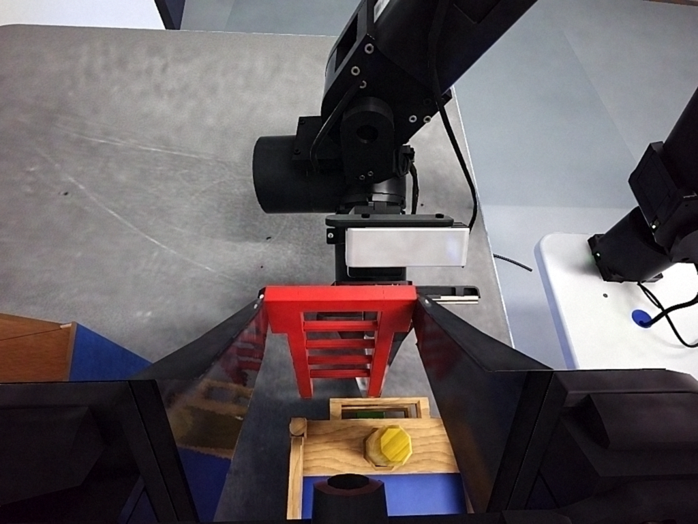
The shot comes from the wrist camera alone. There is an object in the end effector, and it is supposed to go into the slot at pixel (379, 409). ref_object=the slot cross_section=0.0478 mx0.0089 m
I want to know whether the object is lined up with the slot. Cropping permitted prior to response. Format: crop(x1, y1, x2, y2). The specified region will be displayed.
crop(260, 220, 520, 480)
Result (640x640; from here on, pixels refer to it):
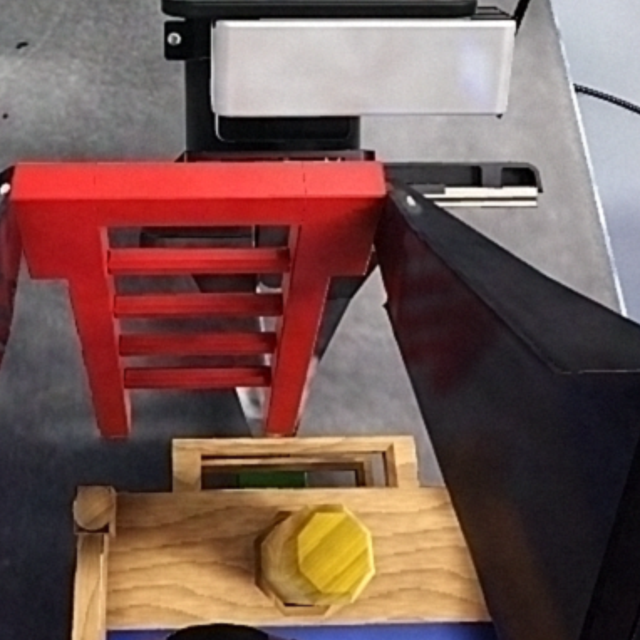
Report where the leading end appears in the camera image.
(197, 428)
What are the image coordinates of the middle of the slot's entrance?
(295, 467)
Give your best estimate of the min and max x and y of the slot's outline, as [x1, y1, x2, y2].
[195, 443, 393, 490]
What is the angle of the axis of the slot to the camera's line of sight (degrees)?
9°
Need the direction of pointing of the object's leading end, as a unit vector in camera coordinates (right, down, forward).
[-0.02, 0.67, 0.74]
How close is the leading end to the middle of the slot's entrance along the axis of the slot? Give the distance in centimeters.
Can't tell exactly from nearly end-on: probably 0.40 to 2.80 cm. A side view would help.
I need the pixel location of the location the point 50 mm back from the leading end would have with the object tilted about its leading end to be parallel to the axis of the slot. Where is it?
(199, 384)
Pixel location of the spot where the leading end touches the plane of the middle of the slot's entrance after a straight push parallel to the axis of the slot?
(196, 435)
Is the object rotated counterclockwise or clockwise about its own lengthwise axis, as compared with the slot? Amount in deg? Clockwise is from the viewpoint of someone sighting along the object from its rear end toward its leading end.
0°
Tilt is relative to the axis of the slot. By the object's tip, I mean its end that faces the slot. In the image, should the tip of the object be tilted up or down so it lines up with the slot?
up
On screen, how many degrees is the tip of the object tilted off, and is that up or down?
12°, down
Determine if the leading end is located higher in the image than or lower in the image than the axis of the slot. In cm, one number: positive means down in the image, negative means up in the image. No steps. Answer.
-0.74
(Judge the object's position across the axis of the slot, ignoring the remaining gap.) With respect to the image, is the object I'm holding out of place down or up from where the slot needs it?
up
